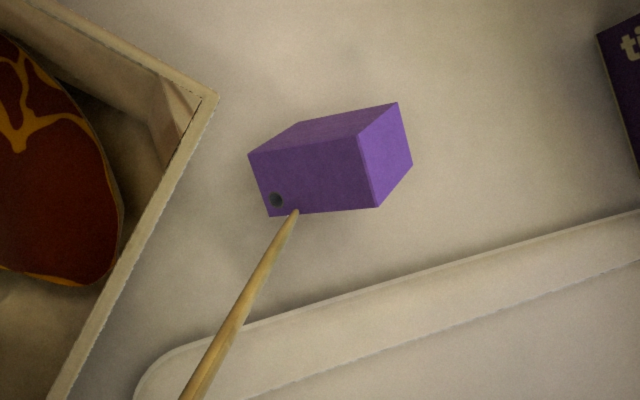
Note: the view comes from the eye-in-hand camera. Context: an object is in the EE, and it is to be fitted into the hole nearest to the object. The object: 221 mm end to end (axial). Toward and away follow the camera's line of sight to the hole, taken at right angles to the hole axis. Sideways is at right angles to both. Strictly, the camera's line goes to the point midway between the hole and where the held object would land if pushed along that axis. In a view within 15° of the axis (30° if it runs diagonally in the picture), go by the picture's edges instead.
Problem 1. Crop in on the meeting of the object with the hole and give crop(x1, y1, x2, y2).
crop(250, 160, 350, 260)
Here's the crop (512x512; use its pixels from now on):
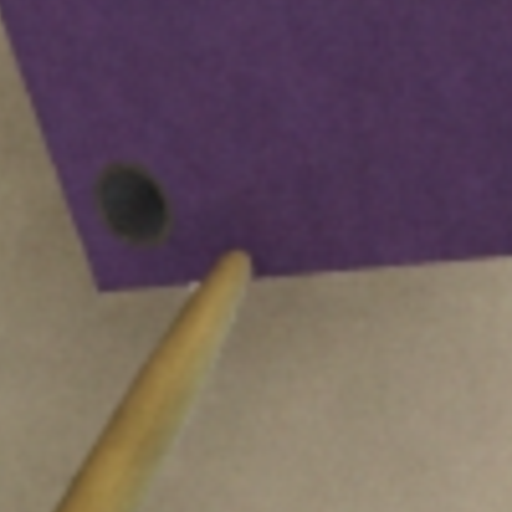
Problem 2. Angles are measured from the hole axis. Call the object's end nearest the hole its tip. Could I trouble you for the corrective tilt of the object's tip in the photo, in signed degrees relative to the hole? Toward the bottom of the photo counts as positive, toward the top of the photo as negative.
+11°
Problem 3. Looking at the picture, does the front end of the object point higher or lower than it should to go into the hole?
higher
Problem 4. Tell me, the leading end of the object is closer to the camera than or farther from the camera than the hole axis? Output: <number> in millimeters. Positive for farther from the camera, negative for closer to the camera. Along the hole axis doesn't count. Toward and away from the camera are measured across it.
-5.6
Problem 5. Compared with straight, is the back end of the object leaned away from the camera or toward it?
Toward the camera
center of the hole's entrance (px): [133, 205]
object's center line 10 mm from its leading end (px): [191, 345]
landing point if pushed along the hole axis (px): [252, 248]
